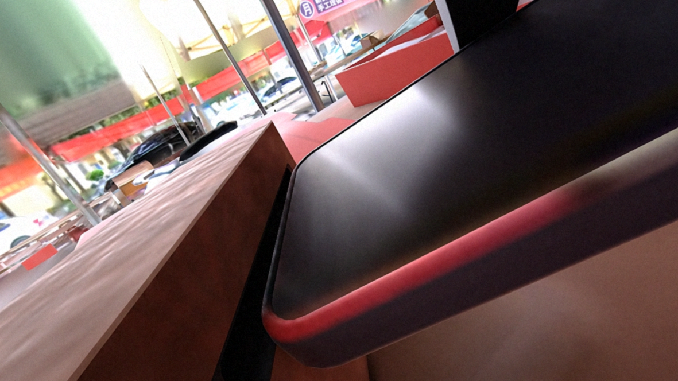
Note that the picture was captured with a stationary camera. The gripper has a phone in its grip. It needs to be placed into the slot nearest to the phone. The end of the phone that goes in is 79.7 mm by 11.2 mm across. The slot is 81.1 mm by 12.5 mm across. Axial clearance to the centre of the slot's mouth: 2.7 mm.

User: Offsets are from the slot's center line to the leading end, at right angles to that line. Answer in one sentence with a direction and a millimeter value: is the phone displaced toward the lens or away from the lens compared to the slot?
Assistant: It is displaced 1.7 mm away from the lens.

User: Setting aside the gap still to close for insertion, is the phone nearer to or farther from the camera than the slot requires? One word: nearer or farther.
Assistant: farther

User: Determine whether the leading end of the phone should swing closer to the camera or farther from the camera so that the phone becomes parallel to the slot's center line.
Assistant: closer

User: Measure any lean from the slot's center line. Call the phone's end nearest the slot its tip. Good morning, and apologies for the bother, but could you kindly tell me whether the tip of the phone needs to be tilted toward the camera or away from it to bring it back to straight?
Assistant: Toward

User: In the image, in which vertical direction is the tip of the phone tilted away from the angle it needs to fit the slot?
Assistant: Down

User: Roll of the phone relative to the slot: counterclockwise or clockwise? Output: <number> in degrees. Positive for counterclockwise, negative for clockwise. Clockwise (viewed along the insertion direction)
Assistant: 1.6

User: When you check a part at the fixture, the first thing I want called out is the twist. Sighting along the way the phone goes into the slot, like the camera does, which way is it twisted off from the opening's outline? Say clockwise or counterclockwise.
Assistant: counterclockwise

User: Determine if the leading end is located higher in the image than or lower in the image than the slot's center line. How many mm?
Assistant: higher, 0.8 mm

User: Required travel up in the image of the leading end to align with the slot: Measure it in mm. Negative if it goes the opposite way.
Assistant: -0.8

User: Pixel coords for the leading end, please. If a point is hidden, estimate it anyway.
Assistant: [289, 231]

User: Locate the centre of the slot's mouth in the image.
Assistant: [279, 238]

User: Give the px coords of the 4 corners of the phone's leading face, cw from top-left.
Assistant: [289, 170], [306, 190], [288, 358], [251, 326]

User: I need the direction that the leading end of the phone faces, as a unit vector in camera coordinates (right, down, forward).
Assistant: [-0.81, 0.53, 0.26]

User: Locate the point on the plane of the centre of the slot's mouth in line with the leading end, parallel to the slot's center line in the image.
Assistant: [281, 235]

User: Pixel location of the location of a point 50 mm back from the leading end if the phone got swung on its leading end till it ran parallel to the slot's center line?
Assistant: [467, 159]
